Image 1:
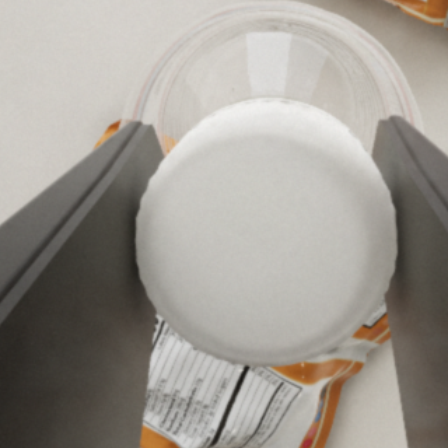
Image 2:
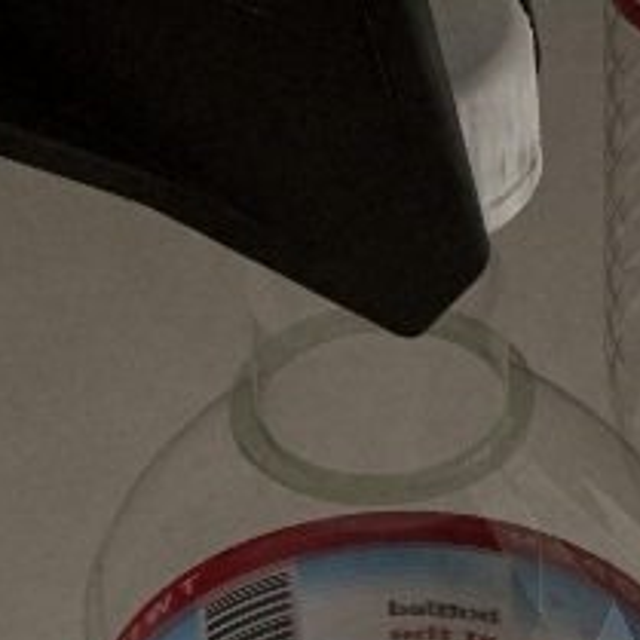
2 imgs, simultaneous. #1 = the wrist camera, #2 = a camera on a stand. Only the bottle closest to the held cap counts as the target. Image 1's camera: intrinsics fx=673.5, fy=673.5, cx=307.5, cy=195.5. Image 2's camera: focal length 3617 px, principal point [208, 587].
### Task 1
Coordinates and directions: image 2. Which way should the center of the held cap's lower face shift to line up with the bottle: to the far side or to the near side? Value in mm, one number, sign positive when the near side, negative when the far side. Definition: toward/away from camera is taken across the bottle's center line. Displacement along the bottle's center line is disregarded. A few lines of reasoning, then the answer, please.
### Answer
Leading end at [384, 169], bottle at [381, 393]
Gap along the axis ≈ 26.7 mm
Pushed straight on, it lands at [397, 397]
Its miss has a component of 4.4 px to the near side
Scale that way ≈ 6.55 px/mm
Offset = 4.4 / 6.55 = 0.7 mm
Answer: -0.7
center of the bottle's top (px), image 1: [270, 185]
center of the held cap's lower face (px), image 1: [270, 213]
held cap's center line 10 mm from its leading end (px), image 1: [268, 236]
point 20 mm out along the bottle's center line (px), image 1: [268, 213]
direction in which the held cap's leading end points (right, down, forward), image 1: [-0.04, -0.23, 0.97]
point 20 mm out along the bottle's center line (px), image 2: [371, 225]
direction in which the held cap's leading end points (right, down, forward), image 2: [0.10, 0.75, 0.65]
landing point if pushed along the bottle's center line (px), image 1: [272, 175]
